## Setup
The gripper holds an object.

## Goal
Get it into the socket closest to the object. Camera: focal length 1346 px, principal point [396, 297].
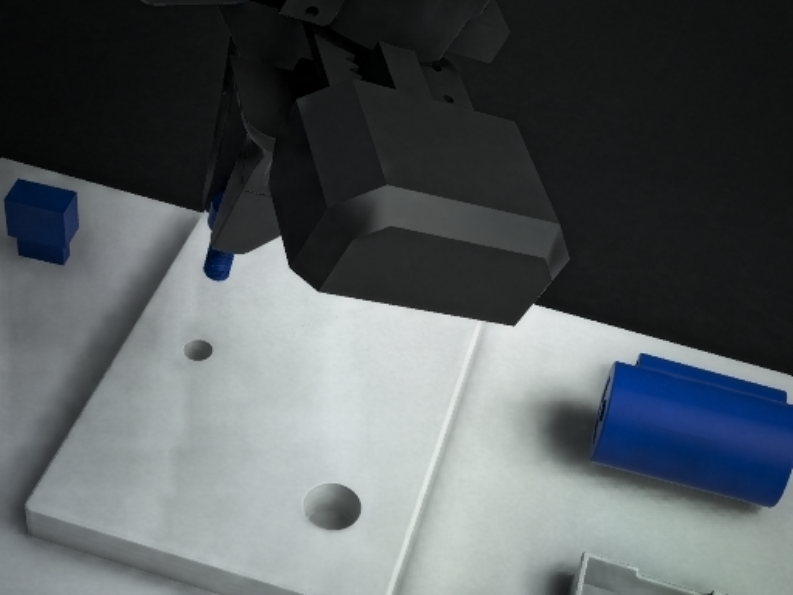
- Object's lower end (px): [216, 271]
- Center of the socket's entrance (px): [197, 349]
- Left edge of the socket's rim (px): [183, 349]
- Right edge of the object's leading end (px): [229, 273]
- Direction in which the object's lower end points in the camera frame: [-0.27, 0.66, 0.70]
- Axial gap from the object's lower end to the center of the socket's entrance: 31.6 mm
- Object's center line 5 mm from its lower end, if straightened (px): [216, 259]
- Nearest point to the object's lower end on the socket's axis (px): [199, 277]
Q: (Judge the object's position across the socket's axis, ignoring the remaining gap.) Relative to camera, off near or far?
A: Far
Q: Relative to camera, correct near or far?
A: Near
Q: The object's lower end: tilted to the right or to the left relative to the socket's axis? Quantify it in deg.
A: 8.8° left
